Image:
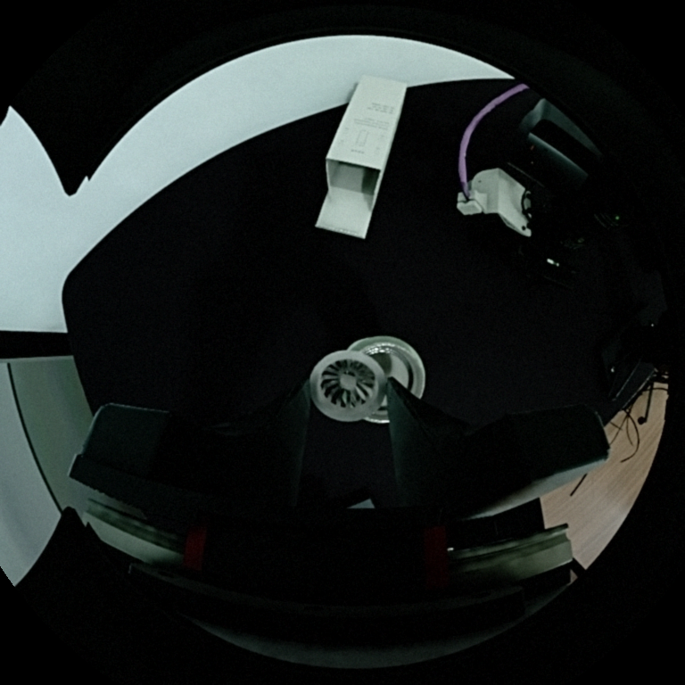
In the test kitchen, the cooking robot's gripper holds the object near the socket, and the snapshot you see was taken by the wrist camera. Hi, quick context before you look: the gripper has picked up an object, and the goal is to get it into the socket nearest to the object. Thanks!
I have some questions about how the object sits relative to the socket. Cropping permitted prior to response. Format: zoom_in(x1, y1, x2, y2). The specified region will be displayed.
zoom_in(220, 260, 470, 510)
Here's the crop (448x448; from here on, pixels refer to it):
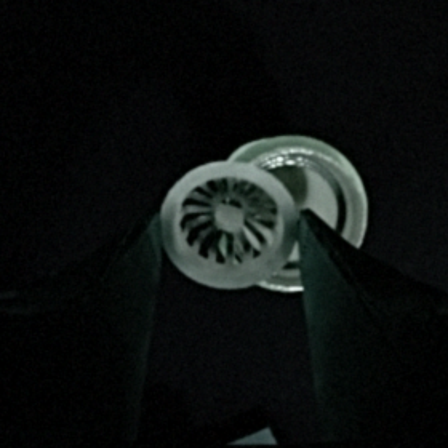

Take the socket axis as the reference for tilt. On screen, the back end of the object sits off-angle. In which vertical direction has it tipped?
Down

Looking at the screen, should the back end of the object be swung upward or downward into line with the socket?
upward

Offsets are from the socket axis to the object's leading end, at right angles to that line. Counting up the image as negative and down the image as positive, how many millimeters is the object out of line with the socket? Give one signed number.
-6 mm

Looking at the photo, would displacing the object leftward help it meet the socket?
No

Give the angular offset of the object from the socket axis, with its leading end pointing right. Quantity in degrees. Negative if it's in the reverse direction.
2

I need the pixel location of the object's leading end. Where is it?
[230, 208]

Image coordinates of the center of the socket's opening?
[296, 221]

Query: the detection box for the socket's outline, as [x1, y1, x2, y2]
[228, 152, 362, 286]

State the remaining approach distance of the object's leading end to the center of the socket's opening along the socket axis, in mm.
Can't tell exactly from nearly end-on: about 3 to 22 mm. A look from the side would help.

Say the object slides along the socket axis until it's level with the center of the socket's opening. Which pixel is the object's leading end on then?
[230, 205]
